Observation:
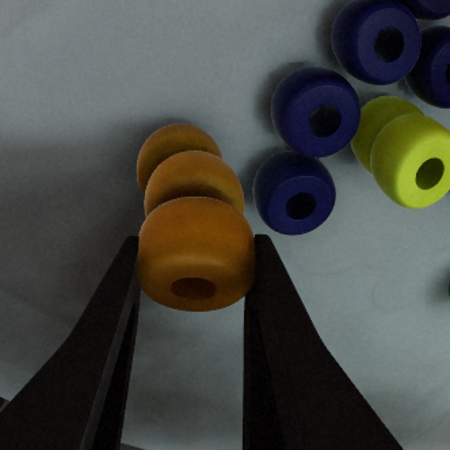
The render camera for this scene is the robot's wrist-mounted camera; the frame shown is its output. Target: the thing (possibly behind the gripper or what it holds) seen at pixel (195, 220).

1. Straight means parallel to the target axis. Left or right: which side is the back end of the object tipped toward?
Left
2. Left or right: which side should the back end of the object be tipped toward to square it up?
Right
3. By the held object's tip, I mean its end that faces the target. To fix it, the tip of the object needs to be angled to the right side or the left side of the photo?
It needs to be angled to the left side.
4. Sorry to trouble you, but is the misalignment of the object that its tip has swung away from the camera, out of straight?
No
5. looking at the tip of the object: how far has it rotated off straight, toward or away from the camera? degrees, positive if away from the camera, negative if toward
-16.2°
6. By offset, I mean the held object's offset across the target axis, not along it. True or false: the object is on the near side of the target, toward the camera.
True
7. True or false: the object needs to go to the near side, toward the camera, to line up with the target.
False
